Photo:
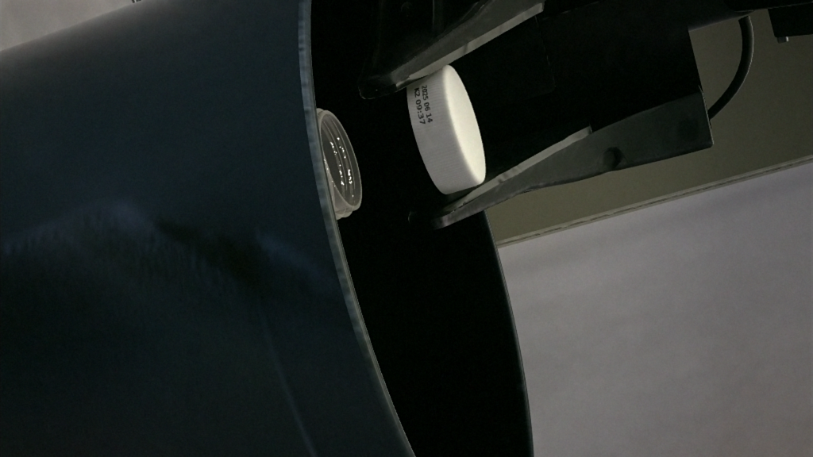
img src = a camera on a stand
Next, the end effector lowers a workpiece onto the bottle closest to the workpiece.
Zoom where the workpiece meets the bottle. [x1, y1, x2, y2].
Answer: [260, 20, 520, 280]
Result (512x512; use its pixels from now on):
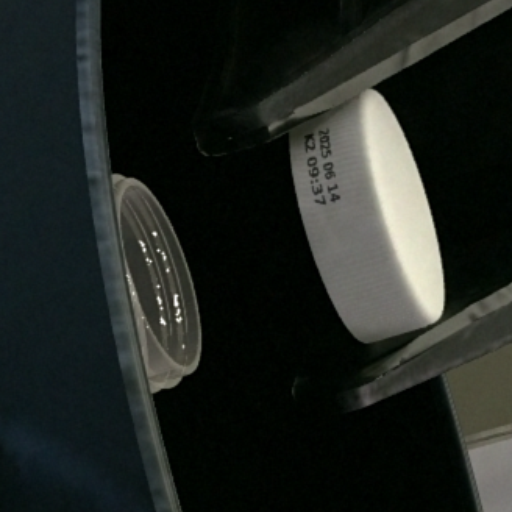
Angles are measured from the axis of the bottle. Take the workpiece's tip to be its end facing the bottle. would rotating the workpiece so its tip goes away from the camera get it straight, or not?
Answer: no
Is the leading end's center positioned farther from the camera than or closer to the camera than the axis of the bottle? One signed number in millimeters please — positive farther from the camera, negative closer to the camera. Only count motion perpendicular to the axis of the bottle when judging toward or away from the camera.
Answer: -4.9
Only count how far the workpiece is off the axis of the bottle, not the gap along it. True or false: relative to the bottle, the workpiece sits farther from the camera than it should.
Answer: False
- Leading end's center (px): (334, 226)
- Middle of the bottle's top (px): (161, 275)
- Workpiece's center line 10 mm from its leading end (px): (392, 208)
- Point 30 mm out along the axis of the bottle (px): (326, 223)
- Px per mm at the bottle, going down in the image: 5.9
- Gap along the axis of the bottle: 32.1 mm
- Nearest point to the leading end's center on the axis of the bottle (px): (338, 220)
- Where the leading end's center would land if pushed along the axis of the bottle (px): (154, 282)
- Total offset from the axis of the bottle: 5.0 mm
